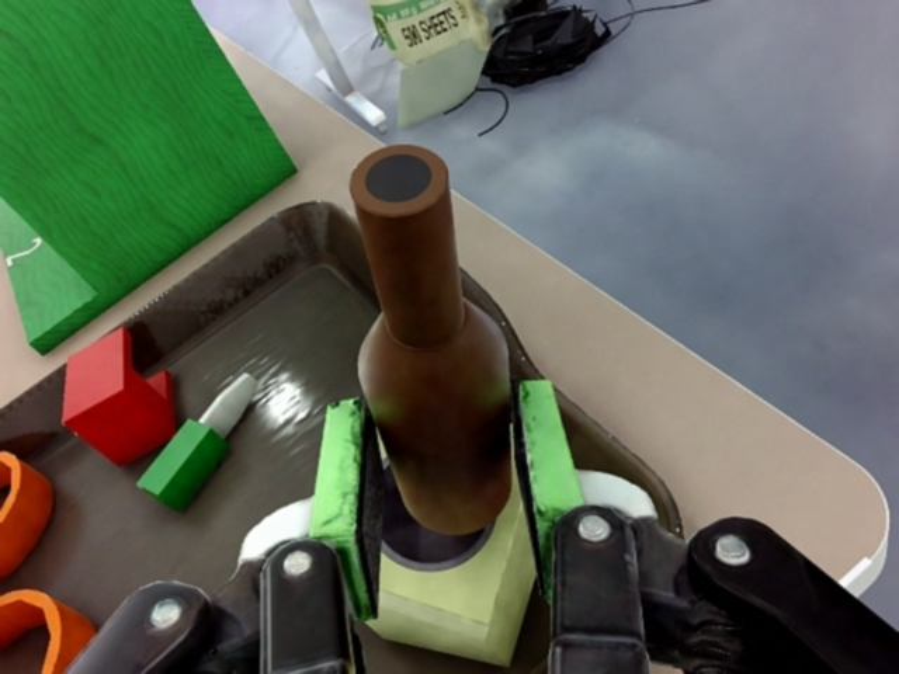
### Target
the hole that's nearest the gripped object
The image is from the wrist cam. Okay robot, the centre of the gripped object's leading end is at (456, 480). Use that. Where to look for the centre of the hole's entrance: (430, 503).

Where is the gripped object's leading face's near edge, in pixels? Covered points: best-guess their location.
(457, 535)
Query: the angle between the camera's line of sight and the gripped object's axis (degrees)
23
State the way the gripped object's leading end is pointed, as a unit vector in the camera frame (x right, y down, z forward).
[0.08, 0.55, 0.83]
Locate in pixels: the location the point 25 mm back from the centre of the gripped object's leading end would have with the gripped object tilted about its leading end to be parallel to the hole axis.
(456, 444)
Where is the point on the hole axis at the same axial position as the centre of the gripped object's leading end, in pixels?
(429, 487)
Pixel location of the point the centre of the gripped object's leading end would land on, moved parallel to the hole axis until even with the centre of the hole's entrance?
(455, 496)
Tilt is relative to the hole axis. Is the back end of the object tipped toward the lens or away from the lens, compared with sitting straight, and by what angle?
Away from the lens, 4°
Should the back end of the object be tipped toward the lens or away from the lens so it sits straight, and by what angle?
Toward the lens, 4°
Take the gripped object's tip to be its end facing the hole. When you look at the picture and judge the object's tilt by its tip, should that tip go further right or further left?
The tip should go further left.
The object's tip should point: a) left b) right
a
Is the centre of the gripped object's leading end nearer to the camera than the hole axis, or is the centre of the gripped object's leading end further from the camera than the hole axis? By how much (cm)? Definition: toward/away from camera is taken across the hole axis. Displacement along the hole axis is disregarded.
0.16 cm further
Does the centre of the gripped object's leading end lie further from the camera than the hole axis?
Yes
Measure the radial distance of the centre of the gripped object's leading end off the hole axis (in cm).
0.68
